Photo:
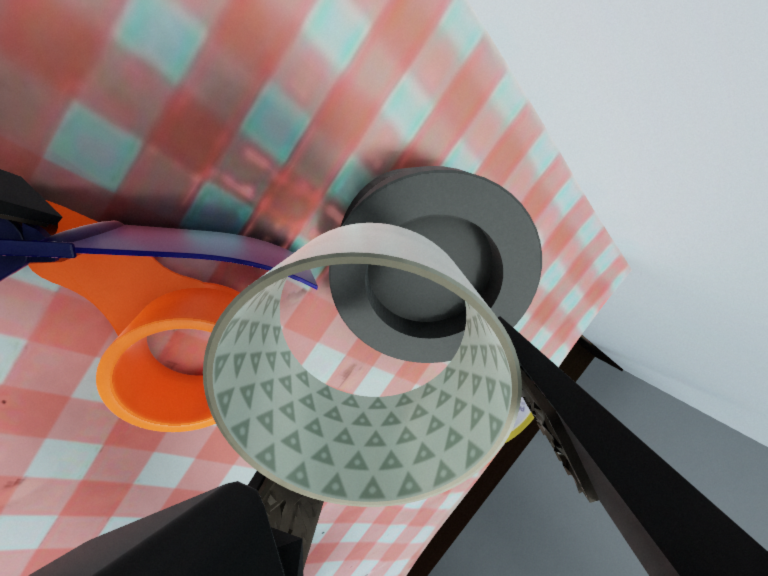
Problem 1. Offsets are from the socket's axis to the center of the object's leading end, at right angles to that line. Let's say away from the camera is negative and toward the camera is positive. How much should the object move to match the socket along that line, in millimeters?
-15 mm
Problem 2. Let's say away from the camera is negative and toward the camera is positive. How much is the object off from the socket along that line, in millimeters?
+15 mm
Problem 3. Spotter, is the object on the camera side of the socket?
Yes
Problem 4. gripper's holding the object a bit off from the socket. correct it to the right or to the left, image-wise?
to the right
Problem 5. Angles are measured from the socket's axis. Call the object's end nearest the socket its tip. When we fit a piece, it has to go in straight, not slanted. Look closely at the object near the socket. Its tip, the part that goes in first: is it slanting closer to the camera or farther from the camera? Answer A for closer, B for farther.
B
